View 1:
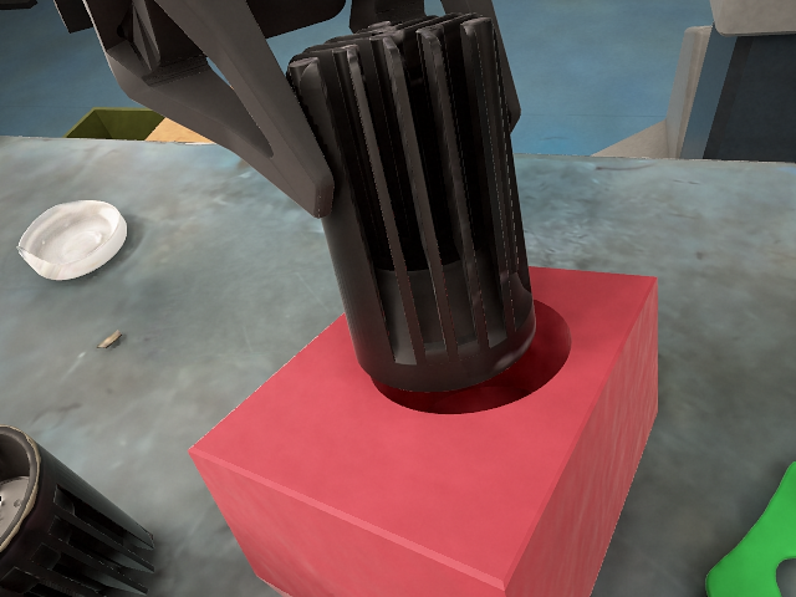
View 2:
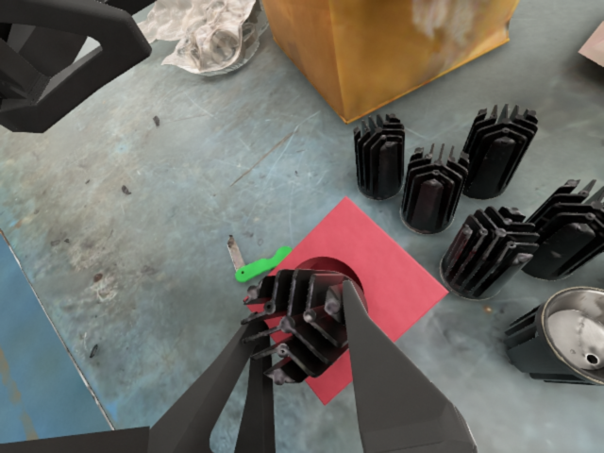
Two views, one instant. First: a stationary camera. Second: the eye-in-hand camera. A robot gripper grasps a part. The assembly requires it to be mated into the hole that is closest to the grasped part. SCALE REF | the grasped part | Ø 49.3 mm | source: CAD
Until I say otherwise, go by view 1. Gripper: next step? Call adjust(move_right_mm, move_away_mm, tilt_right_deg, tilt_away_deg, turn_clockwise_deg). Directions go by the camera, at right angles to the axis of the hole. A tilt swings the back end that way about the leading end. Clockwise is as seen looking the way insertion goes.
adjust(5.3, -6.4, -1, 3, 0)
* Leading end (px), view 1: (443, 330)
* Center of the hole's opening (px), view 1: (466, 344)
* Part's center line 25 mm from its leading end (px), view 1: (427, 250)
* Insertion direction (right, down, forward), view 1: [0.22, 0.85, 0.48]
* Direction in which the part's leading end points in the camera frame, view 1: [0.20, 0.83, 0.53]
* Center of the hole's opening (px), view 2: (322, 297)
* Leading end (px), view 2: (328, 310)
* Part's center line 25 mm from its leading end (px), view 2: (318, 313)
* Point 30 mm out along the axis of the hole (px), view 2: (310, 303)
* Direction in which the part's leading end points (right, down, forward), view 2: [0.30, 0.20, 0.93]
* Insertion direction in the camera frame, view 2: [0.29, 0.14, 0.95]
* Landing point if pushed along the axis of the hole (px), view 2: (328, 309)
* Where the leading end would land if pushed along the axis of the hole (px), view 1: (444, 335)
